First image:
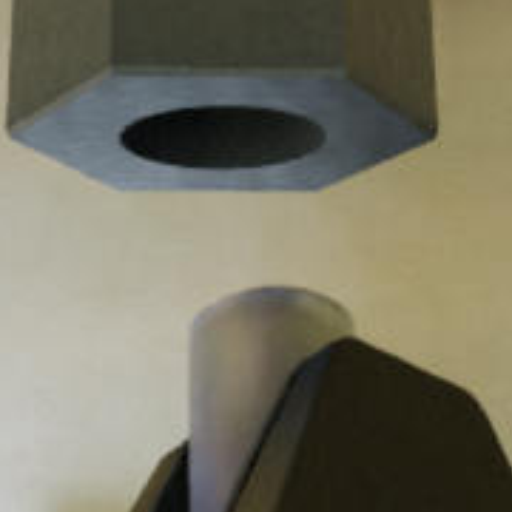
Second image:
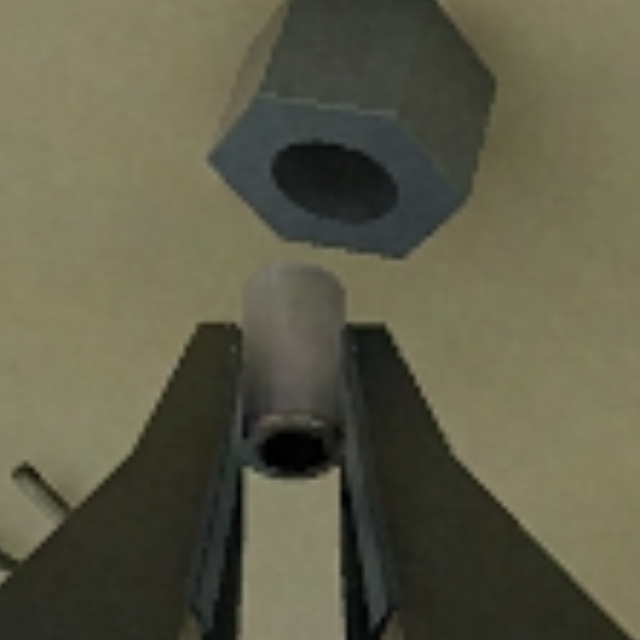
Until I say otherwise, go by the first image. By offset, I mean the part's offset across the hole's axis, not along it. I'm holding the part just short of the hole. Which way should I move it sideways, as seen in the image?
Left.
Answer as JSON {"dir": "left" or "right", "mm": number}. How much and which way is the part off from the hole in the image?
{"dir": "right", "mm": 3}
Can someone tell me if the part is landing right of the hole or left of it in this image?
It's landing right of it.
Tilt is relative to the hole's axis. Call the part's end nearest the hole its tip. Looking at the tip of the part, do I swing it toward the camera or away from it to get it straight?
Toward
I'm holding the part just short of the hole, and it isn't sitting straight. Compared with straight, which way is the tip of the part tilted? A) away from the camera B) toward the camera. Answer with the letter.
A
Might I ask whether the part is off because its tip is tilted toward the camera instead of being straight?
No
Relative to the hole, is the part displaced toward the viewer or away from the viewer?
Away from the viewer
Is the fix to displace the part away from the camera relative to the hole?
No
